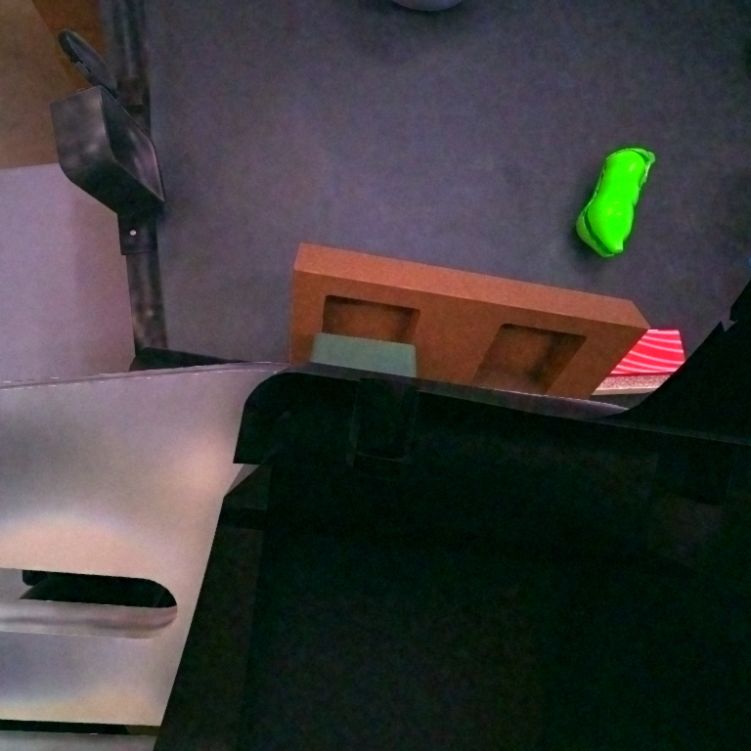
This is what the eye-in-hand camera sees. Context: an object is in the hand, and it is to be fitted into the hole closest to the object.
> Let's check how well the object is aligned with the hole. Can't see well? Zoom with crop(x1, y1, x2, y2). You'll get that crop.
crop(250, 200, 470, 420)
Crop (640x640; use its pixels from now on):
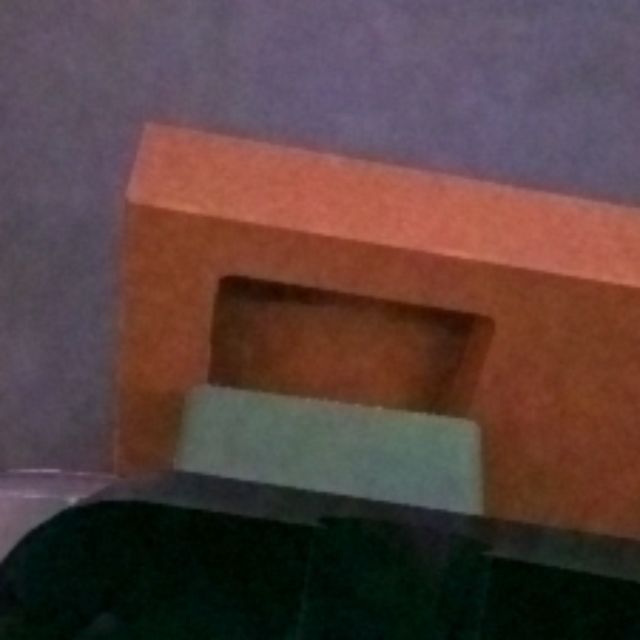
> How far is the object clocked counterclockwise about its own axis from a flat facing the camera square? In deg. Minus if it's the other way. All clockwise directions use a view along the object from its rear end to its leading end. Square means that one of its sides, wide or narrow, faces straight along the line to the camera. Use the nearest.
-4
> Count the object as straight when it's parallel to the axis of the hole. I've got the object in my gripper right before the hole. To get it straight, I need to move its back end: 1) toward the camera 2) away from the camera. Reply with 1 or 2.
1
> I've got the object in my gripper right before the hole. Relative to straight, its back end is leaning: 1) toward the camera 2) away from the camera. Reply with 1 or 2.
2
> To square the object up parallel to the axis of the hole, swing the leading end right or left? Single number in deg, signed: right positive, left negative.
-1
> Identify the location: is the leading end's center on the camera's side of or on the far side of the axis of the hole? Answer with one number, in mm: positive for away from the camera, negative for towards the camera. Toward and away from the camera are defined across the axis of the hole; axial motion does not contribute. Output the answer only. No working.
2
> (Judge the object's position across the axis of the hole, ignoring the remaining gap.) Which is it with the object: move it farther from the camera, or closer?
Move it closer to the camera, 2 mm.
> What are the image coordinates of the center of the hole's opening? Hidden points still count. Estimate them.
(336, 402)
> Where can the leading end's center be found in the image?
(319, 492)
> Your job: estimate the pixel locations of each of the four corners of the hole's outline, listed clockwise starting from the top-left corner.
(217, 272), (500, 317), (435, 510), (193, 476)
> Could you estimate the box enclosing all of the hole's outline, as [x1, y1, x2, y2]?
[193, 272, 500, 510]
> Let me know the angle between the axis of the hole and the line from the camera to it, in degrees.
41
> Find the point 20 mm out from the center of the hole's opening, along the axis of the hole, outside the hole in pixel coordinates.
(332, 501)
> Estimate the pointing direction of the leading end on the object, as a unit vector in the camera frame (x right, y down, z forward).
[0.04, -0.79, 0.62]
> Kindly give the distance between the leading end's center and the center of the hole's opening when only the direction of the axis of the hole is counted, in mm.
17
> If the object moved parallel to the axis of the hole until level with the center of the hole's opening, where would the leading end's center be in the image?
(323, 412)
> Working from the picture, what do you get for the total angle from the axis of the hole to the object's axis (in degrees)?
6
